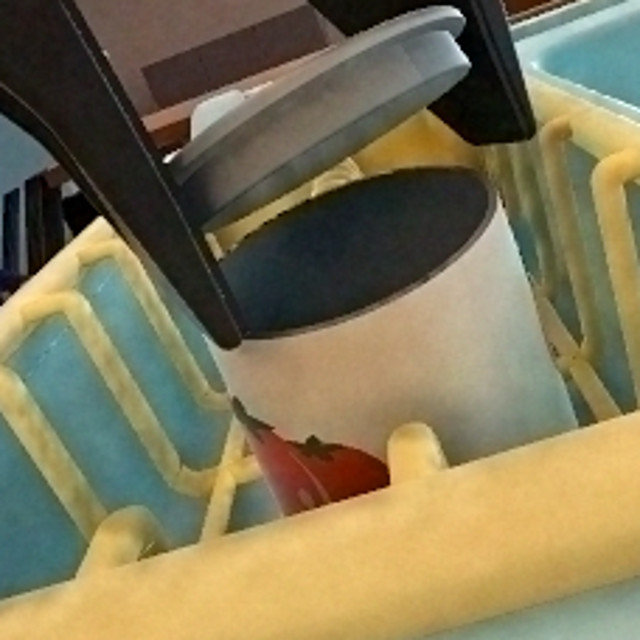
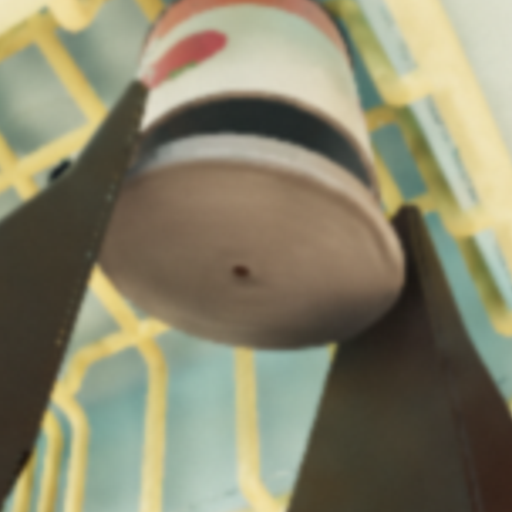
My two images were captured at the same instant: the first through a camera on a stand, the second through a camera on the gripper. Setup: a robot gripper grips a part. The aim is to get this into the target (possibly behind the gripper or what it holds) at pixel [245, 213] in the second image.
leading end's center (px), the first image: (337, 153)
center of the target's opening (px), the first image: (343, 236)
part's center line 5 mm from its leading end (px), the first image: (318, 121)
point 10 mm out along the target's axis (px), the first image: (318, 172)
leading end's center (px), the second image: (250, 229)
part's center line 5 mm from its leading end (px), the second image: (245, 256)
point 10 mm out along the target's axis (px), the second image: (245, 247)
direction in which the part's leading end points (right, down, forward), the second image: [0.17, -0.76, 0.62]
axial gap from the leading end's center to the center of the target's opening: 12 mm
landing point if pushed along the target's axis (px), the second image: (249, 188)
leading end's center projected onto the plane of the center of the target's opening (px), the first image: (370, 235)

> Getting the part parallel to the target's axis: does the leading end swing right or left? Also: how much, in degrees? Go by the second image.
10° left

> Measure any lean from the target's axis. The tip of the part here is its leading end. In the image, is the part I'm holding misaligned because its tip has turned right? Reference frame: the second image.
Yes

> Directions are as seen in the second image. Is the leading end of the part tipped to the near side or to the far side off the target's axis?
near side

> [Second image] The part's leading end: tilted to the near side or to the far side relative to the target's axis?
near side

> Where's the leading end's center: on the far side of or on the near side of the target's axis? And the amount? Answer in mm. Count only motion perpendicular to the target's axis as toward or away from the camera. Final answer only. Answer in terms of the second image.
5 mm to the near side

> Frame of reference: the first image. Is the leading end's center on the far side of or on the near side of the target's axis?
near side

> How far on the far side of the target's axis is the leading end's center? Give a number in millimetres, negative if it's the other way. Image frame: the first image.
-3
